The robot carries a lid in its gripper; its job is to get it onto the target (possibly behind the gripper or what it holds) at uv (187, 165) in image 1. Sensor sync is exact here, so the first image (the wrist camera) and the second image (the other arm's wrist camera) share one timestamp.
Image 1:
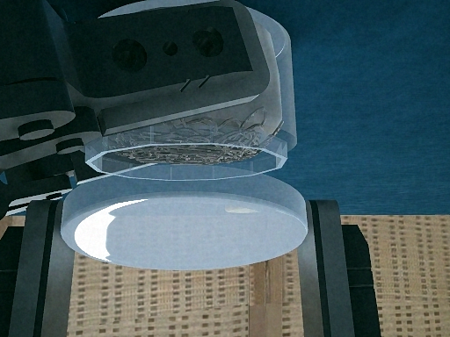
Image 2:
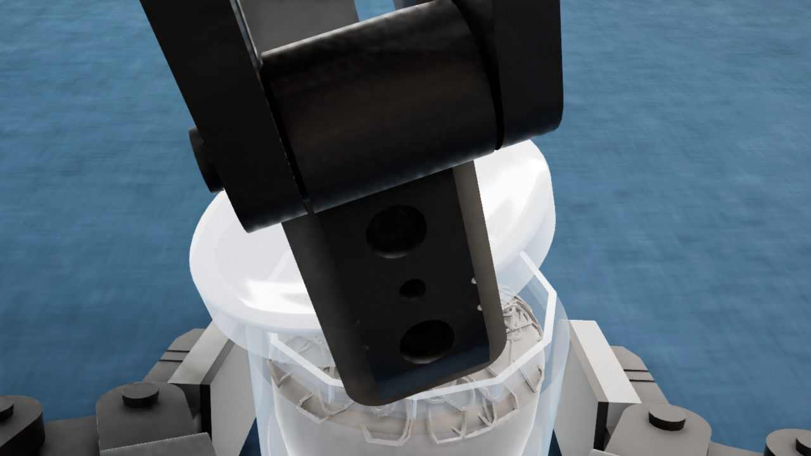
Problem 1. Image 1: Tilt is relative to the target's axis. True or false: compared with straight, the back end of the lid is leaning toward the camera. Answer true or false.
true
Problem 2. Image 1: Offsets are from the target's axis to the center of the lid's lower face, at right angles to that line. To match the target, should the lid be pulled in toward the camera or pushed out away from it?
Pushed out
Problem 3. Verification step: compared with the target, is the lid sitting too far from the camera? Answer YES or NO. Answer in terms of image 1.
NO
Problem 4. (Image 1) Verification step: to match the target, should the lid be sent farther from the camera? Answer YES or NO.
YES
